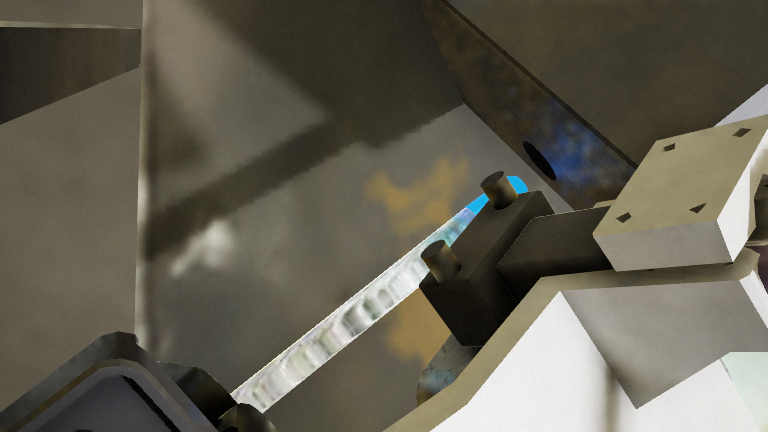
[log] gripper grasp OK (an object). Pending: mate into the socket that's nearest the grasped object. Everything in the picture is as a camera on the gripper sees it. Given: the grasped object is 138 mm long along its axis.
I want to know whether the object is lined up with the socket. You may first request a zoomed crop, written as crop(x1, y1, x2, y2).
crop(440, 80, 600, 240)
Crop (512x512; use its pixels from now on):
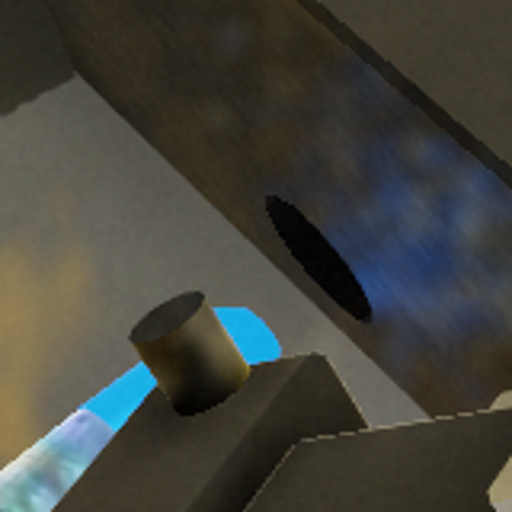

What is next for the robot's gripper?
Swing the object's rear end 8° away from the camera, pivoting on its leading end. Move the object 0.16 cm up in the image and 0.26 cm towards the camera. Then push it straight in.
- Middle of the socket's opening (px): (318, 258)
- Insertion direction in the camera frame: [0.78, -0.62, 0.01]
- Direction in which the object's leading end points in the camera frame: [0.78, -0.61, 0.14]

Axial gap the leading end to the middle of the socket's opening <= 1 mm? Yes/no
No
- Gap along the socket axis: 0.67 cm
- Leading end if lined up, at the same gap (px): (250, 312)
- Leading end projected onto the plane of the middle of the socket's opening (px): (325, 279)
